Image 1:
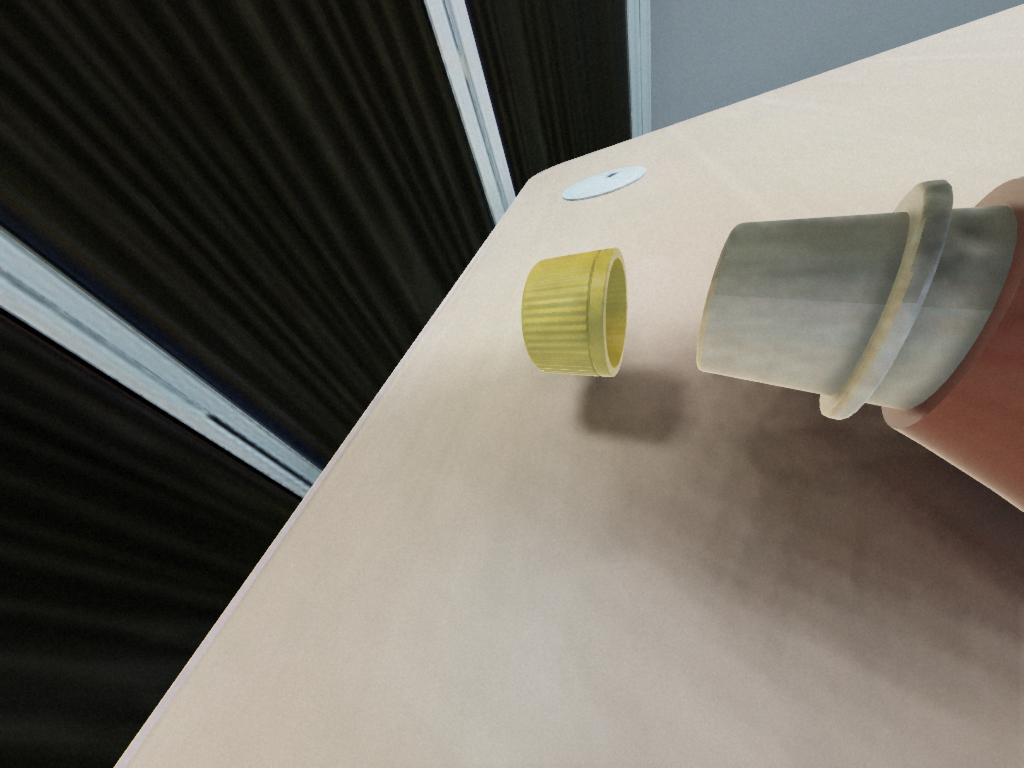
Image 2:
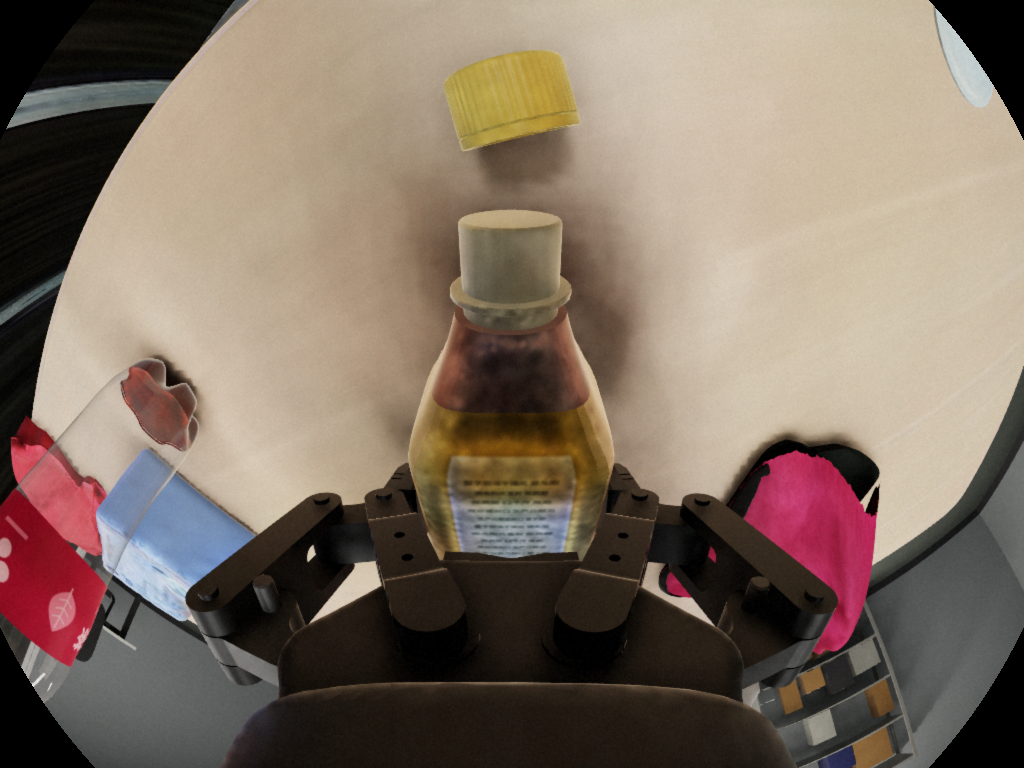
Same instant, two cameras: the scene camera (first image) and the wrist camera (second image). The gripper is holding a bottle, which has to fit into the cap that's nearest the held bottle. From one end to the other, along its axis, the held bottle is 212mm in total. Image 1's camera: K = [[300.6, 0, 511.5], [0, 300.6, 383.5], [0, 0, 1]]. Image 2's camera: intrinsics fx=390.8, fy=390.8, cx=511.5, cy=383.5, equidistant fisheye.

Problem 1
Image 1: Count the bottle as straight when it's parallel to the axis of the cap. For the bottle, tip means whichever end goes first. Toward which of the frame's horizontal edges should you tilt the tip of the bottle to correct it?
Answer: Toward the bottom edge

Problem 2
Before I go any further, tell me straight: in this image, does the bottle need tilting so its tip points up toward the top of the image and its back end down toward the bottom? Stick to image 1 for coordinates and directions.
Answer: No

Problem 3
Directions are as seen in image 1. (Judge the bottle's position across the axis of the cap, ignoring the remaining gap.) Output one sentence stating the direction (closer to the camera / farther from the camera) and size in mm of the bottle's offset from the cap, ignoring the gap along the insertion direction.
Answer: The bottle is 10 mm closer to the camera.

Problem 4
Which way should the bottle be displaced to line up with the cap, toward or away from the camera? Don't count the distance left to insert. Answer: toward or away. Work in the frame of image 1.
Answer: away

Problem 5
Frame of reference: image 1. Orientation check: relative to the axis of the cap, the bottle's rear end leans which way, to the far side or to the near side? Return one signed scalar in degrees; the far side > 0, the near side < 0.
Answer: -12

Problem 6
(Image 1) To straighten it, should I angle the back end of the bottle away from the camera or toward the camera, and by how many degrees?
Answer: Away from the camera, 12 degrees
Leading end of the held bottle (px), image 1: (717,302)
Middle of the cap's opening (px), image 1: (617,314)
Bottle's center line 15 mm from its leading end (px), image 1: (832,310)
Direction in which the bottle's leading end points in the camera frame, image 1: [-0.75, -0.25, 0.61]
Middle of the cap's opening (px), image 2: (521,136)
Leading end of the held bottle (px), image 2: (510,217)
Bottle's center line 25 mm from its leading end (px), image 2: (510,308)
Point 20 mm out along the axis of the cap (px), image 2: (540,208)
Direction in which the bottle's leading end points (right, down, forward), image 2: [0.00, -0.81, -0.58]
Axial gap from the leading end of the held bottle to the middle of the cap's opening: 19 mm
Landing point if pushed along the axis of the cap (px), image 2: (489,143)
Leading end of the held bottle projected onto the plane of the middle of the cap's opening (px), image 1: (608,308)
